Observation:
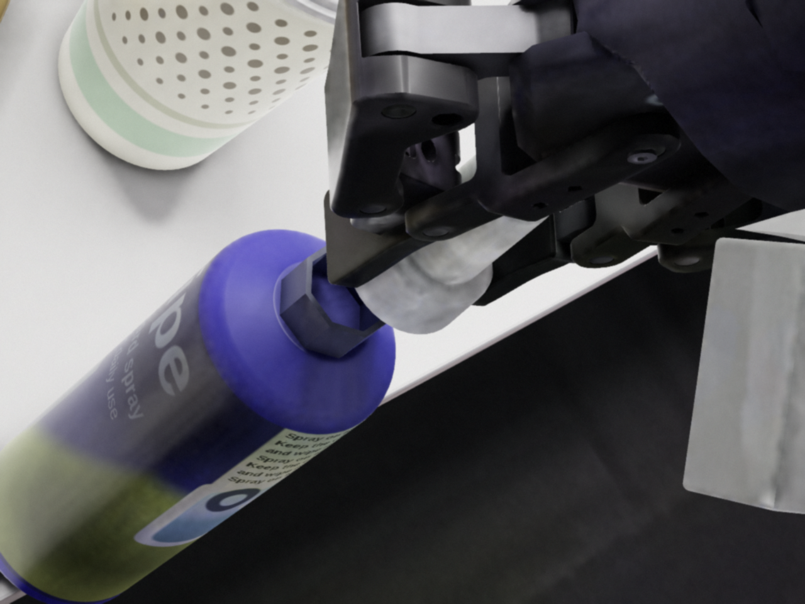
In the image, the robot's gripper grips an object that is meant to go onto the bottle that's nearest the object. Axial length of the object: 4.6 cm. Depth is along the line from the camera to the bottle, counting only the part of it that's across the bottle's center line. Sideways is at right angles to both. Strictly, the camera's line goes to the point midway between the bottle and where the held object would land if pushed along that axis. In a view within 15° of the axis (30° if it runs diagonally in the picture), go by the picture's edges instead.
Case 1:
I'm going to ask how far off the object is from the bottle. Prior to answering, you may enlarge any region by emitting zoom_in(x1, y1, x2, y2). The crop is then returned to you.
zoom_in(260, 180, 500, 420)
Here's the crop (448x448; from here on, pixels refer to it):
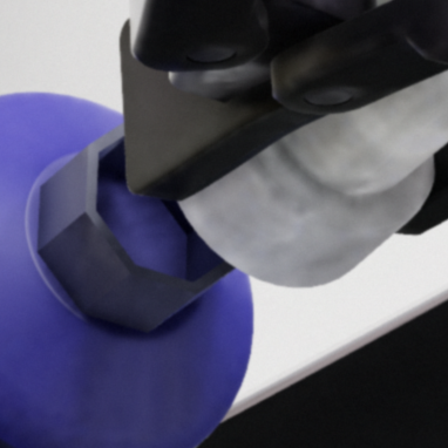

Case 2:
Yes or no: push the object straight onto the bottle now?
No. Move the object 5.2 mm toward the top of the picture and 2.3 mm nearer to the camera. Then guide it straight on.

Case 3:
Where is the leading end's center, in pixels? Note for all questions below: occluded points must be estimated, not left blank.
(269, 176)

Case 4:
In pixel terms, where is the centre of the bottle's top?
(166, 203)

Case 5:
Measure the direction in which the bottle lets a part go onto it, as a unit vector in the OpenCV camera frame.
[-0.52, 0.41, 0.75]

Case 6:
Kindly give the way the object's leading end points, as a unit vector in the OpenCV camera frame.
[-0.51, 0.41, 0.76]

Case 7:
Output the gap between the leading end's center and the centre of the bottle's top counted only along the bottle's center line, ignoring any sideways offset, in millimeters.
14.7 mm

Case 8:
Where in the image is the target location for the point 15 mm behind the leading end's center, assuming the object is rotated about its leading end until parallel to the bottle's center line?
(338, 121)

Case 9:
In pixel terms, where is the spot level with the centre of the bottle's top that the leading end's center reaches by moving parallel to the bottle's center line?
(205, 227)
